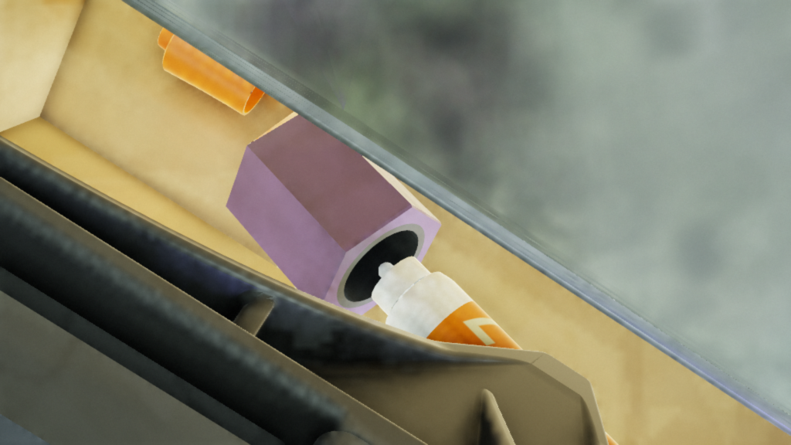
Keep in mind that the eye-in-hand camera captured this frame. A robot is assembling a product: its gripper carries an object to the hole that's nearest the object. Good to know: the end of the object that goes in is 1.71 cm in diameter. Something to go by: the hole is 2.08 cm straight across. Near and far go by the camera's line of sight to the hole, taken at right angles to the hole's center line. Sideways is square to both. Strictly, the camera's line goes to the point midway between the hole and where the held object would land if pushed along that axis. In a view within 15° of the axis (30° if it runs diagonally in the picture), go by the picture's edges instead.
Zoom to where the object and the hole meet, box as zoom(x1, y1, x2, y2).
zoom(250, 160, 460, 370)
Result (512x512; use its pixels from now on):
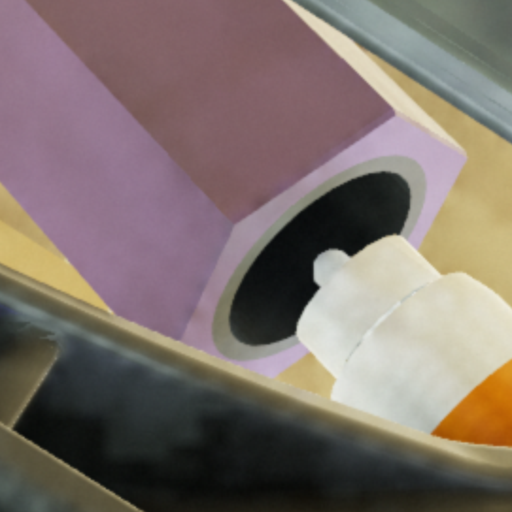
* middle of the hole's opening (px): [321, 260]
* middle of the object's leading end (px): [319, 256]
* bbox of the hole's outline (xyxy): [229, 171, 410, 345]
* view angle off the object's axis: 71 deg
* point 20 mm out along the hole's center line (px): [468, 414]
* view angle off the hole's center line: 65 deg
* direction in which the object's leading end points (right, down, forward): [-0.67, -0.66, 0.34]
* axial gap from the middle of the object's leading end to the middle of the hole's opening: 2.0 mm
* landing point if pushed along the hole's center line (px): [305, 241]
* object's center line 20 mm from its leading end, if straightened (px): [471, 415]
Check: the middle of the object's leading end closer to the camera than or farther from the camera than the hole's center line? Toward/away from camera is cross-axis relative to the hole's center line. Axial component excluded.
closer
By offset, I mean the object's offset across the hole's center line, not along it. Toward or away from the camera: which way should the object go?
Away from the camera
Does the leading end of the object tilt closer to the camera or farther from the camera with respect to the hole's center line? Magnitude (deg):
closer, 6 deg
